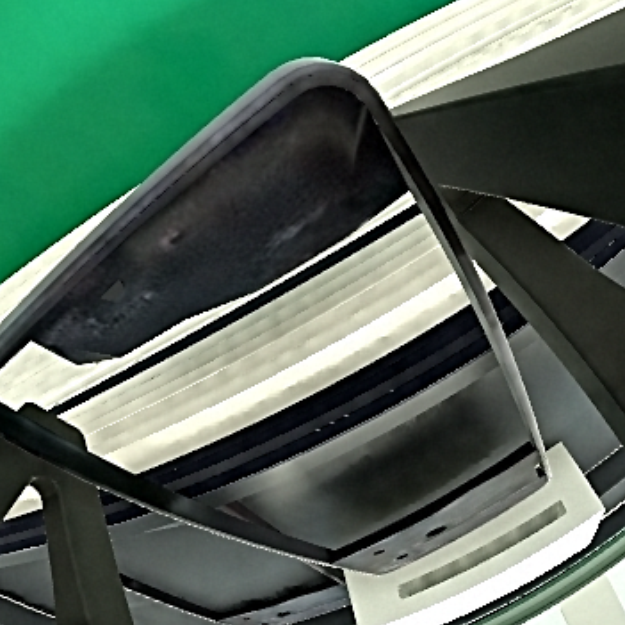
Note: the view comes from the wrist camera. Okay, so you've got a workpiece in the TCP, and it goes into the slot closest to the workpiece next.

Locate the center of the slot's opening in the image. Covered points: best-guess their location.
(483, 553)

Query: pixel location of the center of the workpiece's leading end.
(463, 528)

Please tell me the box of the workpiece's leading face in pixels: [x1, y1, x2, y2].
[383, 474, 545, 573]

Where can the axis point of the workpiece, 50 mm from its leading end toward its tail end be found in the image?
(425, 505)

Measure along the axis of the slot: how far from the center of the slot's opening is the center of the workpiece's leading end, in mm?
Unclear when looking along the axis: about 4 to 26 mm. A side view would help.

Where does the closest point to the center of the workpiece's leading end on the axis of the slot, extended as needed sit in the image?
(479, 540)

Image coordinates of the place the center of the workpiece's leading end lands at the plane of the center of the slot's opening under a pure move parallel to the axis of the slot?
(469, 543)

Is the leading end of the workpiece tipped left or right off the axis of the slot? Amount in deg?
right, 9°

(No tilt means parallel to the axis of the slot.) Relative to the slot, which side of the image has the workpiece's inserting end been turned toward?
Right

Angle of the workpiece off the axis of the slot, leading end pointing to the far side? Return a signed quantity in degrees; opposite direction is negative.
5

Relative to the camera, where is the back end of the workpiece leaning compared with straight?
Toward the camera

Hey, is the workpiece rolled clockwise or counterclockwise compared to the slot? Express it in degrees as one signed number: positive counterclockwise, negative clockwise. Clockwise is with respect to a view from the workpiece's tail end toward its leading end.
-1

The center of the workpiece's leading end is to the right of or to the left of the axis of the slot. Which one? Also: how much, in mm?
left, 4 mm

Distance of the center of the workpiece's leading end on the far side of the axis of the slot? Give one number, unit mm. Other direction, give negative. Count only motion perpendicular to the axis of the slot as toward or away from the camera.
8
